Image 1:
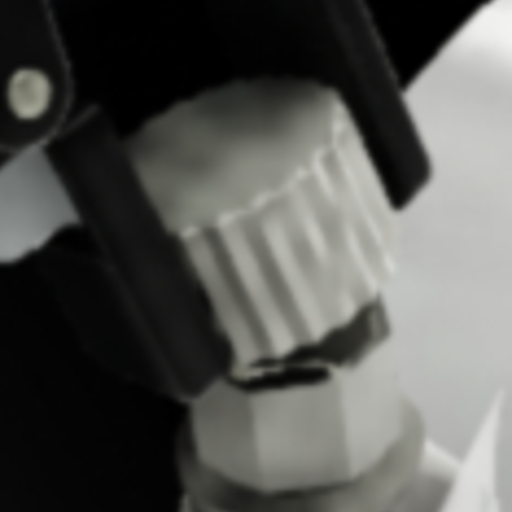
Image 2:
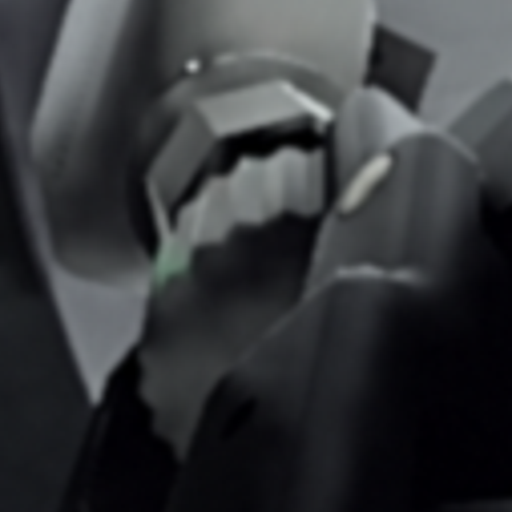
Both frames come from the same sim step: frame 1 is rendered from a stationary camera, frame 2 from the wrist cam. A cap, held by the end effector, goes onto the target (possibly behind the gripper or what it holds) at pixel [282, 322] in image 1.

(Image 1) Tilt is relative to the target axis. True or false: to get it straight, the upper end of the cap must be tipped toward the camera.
True

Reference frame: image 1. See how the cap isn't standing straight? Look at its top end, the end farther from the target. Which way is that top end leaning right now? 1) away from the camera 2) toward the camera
1

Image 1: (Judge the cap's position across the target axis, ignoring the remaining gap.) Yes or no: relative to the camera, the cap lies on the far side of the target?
No

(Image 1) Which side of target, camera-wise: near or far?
Near.

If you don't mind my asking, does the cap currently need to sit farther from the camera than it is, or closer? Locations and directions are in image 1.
farther

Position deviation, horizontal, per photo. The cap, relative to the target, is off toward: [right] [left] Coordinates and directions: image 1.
Left

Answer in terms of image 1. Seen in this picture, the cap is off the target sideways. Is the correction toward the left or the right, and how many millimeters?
Toward the right, 0.7 mm

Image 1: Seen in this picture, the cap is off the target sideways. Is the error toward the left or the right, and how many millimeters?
Toward the left, 0.7 mm

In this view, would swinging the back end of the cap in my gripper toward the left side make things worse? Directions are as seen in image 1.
Yes

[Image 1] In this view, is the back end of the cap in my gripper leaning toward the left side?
Yes
